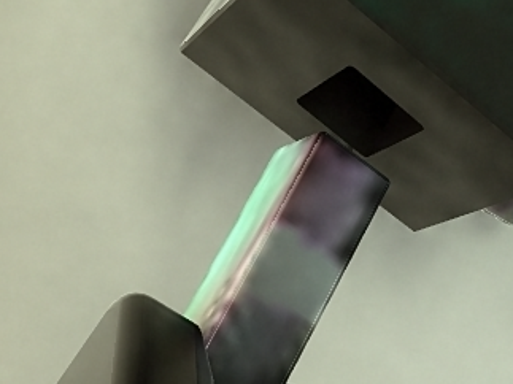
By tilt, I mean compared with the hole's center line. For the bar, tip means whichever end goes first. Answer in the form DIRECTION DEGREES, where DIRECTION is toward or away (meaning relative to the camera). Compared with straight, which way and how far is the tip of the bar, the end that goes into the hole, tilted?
toward 6

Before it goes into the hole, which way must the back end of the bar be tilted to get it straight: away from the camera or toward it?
The back end must be tilted 6° toward the camera.

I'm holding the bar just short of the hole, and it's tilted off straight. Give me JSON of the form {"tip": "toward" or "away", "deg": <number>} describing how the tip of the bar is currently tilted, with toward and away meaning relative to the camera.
{"tip": "toward", "deg": 6}

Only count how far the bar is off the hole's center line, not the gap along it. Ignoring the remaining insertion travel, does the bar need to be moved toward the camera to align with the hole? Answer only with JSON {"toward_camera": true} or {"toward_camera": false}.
{"toward_camera": false}
